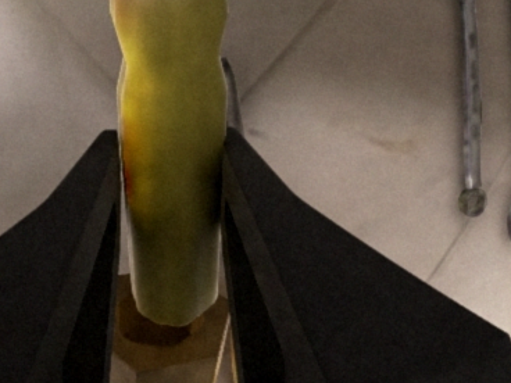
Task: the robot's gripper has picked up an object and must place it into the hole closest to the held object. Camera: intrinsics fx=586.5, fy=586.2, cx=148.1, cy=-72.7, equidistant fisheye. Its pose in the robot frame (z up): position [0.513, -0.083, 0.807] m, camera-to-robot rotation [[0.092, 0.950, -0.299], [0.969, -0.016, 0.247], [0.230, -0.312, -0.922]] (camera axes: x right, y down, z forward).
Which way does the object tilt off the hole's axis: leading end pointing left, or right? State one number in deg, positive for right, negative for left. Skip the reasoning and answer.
4
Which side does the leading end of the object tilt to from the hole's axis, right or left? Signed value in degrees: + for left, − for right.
-4
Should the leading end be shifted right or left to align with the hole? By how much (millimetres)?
Left, 4 mm
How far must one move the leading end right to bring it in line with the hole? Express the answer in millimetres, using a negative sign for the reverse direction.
-4
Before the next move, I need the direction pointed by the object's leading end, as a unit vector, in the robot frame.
[0.84, 0.08, -0.53]
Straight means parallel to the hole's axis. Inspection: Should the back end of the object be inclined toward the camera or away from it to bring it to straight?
The back end should be inclined 3° away from the camera.
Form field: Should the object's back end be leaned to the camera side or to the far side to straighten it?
The back end should be leaned 3° to the far side.
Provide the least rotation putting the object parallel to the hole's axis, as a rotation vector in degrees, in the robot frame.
[-2, -2, -4]
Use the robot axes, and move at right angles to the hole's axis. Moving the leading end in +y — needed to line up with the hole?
No
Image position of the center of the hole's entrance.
[159, 315]
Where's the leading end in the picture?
[175, 307]
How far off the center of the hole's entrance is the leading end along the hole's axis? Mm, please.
3 mm
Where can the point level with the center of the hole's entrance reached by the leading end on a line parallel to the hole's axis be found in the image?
[174, 315]
